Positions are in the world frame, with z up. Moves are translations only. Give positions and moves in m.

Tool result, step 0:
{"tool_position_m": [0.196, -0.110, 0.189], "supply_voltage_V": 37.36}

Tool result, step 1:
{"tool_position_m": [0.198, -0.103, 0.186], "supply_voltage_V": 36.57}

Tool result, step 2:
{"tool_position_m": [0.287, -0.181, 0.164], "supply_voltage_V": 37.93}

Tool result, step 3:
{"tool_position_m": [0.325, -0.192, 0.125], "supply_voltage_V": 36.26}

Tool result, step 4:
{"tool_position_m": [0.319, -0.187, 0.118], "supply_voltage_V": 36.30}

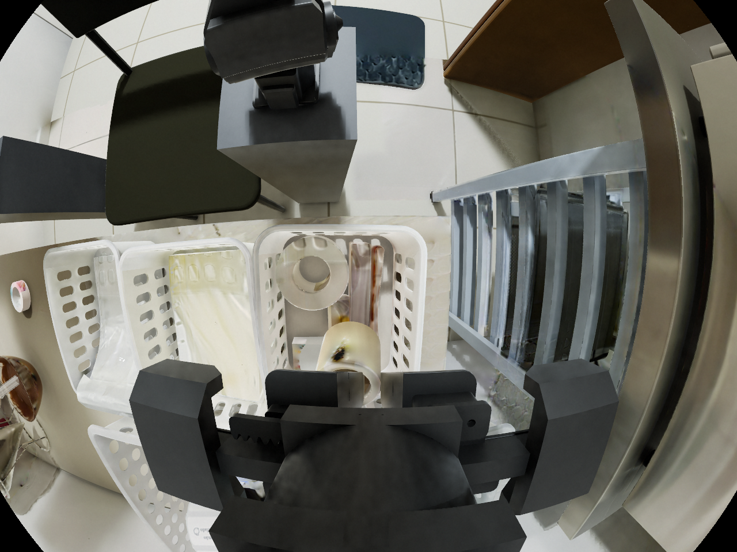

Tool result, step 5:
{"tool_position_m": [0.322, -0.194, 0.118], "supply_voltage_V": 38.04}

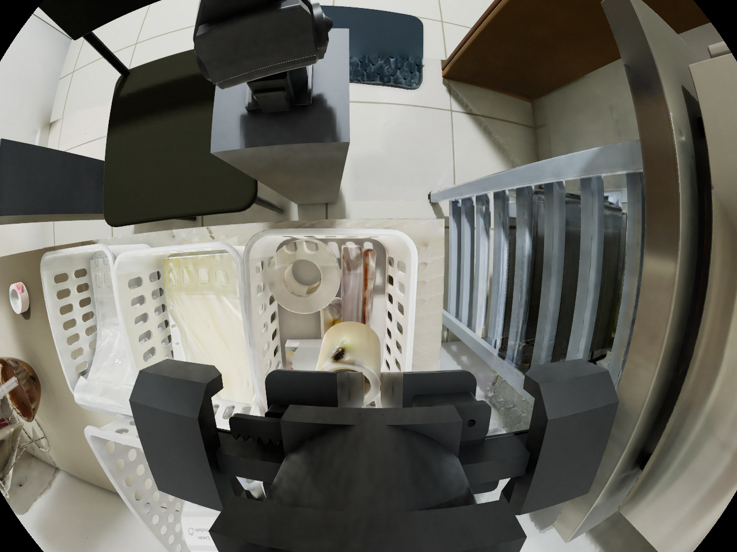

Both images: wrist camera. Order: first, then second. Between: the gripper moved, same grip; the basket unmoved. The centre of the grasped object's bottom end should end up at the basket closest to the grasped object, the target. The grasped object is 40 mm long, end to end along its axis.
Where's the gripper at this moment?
[0.322, -0.194, 0.118]
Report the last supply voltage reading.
38.04 V
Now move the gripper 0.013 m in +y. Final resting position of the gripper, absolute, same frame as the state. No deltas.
[0.322, -0.181, 0.118]
